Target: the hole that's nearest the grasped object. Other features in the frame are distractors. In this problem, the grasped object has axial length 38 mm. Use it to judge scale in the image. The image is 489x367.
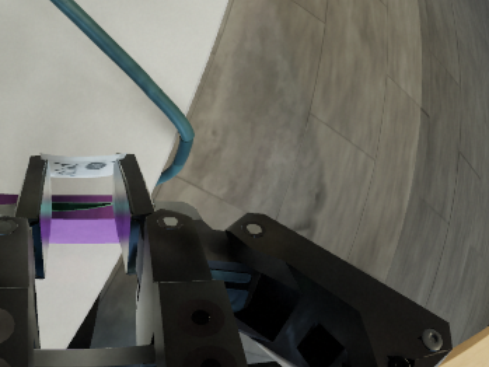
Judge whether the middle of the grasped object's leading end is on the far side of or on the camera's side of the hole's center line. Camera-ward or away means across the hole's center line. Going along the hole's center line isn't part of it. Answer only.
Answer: far side
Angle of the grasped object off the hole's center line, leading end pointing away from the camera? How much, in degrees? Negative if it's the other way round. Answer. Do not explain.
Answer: +24
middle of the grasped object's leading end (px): (79, 176)
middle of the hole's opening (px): (76, 207)
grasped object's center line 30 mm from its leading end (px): (82, 160)
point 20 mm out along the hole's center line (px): (77, 179)
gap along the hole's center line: 4.2 mm
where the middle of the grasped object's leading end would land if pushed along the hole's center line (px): (79, 182)
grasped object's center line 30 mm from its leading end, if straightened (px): (80, 127)
